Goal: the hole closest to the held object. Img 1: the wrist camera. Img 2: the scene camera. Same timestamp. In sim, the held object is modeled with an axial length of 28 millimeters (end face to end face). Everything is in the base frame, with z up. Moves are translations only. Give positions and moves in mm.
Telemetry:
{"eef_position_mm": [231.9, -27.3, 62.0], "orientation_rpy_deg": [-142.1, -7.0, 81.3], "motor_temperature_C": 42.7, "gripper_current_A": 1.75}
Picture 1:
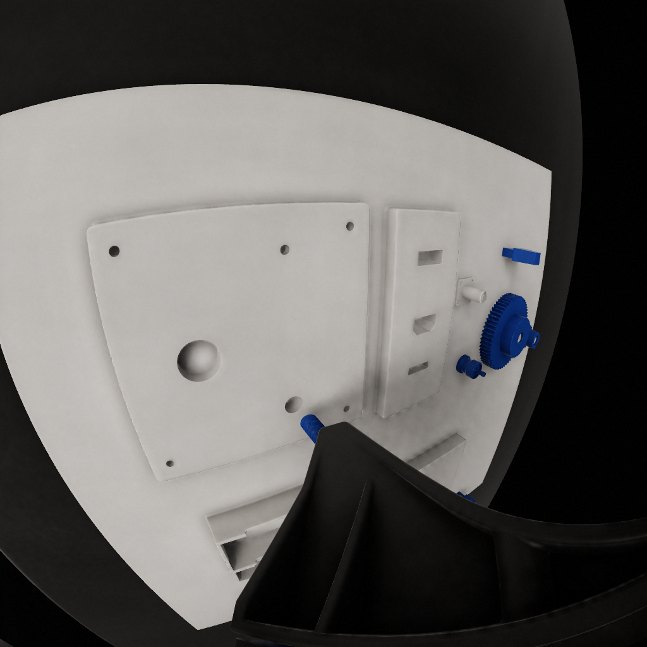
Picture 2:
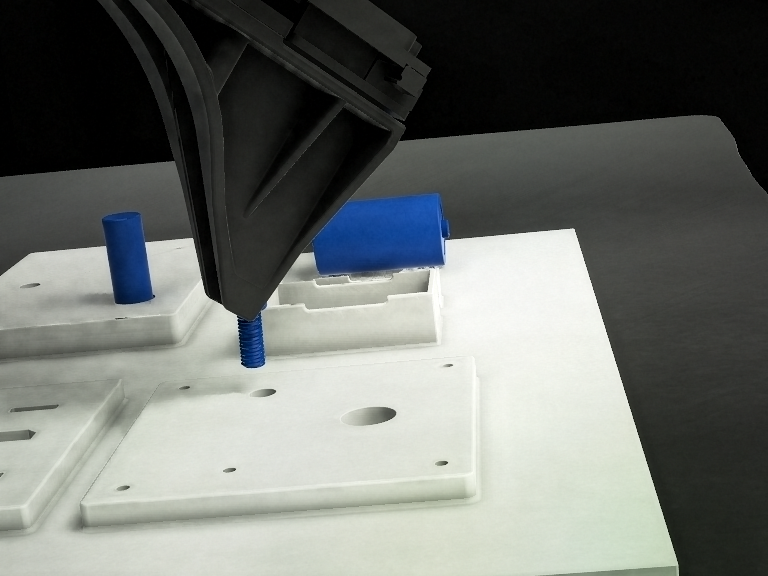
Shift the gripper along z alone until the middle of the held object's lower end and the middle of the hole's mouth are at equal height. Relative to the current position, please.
[0.0, 0.0, -8.8]
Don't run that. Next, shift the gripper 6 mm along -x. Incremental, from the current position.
[-6.0, 0.0, 0.0]
